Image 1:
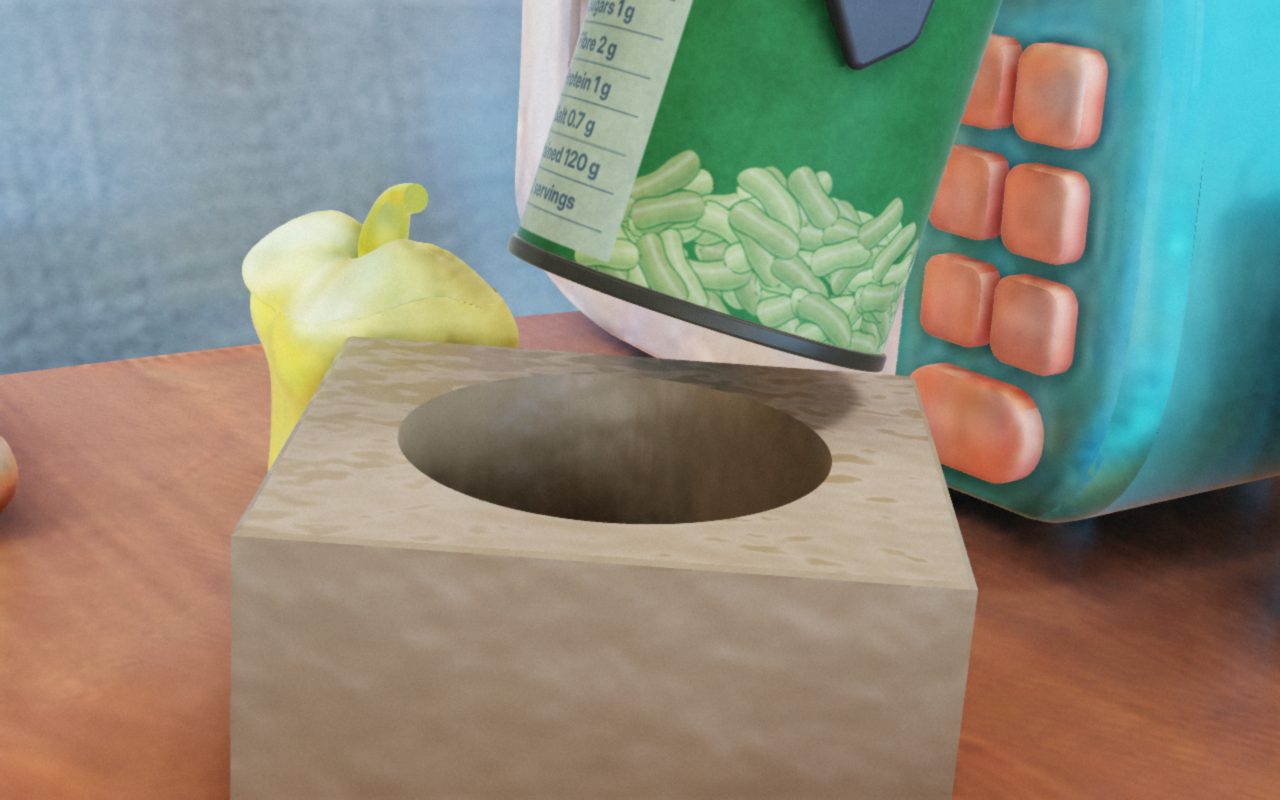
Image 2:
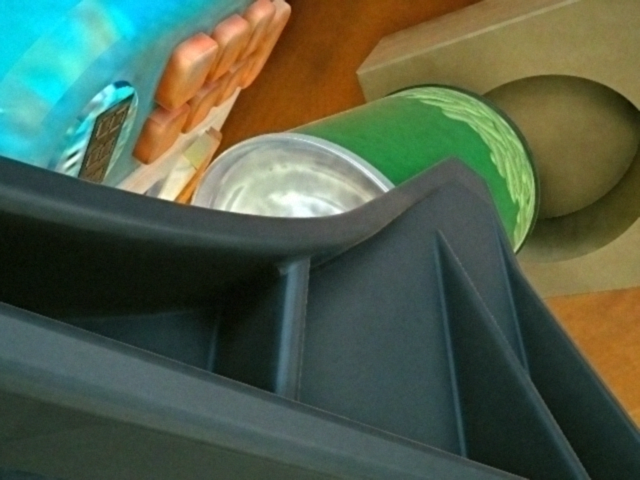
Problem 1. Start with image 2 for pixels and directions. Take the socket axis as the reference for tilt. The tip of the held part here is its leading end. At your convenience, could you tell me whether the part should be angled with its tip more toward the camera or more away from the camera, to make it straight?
Toward
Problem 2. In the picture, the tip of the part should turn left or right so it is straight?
left
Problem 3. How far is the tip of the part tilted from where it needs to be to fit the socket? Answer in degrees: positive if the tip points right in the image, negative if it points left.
+15°
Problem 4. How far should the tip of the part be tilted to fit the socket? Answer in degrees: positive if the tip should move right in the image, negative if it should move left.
-15°
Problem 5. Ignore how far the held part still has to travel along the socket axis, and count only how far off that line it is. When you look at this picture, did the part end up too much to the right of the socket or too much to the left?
left
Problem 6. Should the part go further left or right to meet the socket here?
right
